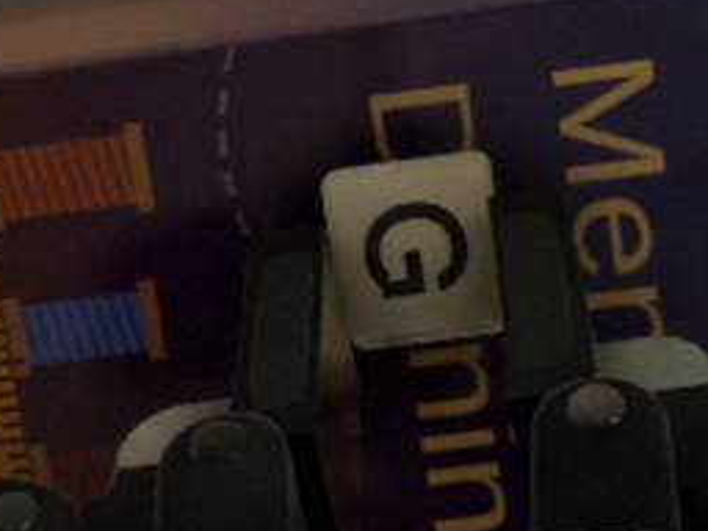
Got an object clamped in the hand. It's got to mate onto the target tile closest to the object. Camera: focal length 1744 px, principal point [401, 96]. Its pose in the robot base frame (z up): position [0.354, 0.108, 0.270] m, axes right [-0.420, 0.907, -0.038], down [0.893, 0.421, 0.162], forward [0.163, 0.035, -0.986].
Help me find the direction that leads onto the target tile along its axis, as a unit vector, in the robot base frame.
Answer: [0.00, 0.00, -1.00]

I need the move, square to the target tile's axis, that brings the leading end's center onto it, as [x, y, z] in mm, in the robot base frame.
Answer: [3.7, 2.2, 0.0]

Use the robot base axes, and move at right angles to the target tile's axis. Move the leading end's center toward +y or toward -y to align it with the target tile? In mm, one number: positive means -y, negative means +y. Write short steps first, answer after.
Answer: Move to the right ≈ 0.4 mm, along [-0.42, 0.91, 0.00]
Move toward the bottom of the picture ≈ 4.3 mm, along [0.91, 0.42, 0.00]
y: 0.4 × 0.91 + 4.3 × 0.42 = 2.2 mm
Answer: -2.2

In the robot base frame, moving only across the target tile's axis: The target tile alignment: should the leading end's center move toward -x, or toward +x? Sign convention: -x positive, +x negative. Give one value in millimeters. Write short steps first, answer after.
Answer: Move to the right ≈ 0.4 mm, along [-0.42, 0.91, 0.00]
Move toward the bottom of the picture ≈ 4.3 mm, along [0.91, 0.42, 0.00]
x: 0.4 × -0.42 + 4.3 × 0.91 = 3.7 mm
Answer: -3.7

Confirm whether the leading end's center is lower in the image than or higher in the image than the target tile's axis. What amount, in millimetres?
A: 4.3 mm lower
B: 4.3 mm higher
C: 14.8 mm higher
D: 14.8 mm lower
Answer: B

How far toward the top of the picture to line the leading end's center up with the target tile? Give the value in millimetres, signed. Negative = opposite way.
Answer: -4.3
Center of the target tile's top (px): [421, 265]
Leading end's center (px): [416, 242]
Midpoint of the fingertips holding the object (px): [423, 290]
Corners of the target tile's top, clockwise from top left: [327, 197], [491, 175], [513, 333], [352, 354]
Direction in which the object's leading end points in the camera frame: [0.04, -0.06, 1.00]
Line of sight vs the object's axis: 9°
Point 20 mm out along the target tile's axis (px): [416, 314]
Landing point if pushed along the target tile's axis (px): [418, 230]
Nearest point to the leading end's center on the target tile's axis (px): [420, 279]
